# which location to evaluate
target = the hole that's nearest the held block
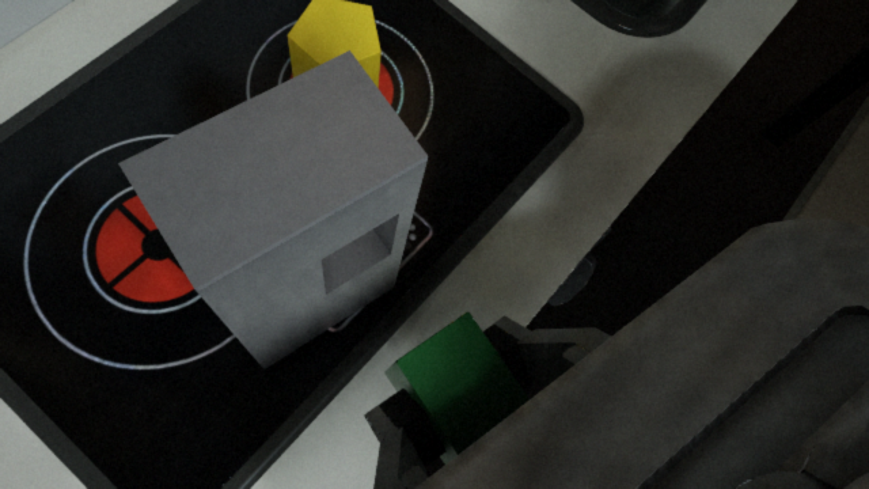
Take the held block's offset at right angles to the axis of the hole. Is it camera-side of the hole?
No.
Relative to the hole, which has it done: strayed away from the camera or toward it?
away
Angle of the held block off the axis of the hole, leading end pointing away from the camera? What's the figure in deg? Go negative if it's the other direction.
-3.8
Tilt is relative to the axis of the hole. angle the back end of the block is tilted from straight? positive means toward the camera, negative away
-3.8°
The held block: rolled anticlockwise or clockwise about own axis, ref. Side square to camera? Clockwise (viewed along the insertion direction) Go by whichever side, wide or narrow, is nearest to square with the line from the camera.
Clockwise
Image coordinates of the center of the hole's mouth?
(360, 256)
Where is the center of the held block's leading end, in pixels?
(423, 343)
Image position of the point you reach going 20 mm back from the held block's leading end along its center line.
(459, 396)
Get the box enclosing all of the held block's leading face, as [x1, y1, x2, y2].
[383, 310, 468, 372]
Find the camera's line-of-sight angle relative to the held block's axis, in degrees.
88.9
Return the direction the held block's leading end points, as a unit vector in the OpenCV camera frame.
[-0.57, -0.81, 0.14]
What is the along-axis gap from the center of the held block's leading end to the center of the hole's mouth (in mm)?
34
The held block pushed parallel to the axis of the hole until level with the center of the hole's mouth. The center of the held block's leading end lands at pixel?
(364, 258)
